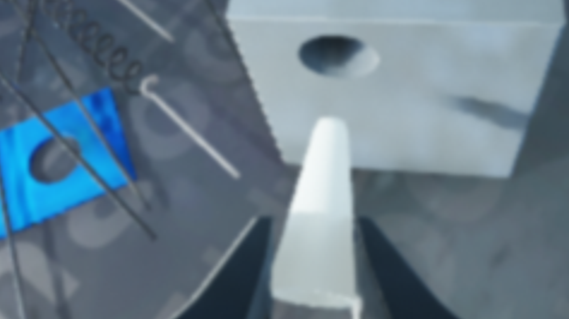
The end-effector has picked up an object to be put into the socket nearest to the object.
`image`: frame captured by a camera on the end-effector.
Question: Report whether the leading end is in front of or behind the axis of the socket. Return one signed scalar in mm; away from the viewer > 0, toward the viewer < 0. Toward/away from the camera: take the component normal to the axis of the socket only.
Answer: 3
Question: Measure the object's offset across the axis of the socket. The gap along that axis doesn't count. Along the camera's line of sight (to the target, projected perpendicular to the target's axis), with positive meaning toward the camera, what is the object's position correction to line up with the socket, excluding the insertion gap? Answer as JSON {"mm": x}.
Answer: {"mm": 3}
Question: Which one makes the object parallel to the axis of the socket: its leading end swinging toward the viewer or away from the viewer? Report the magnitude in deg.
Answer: Away, 2 degrees
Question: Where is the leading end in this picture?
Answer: [332, 119]
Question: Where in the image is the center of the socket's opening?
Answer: [338, 57]
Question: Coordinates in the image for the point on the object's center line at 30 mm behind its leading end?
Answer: [314, 278]
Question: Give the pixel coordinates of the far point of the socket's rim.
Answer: [335, 77]
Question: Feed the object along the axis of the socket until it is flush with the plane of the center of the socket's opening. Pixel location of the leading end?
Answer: [338, 64]
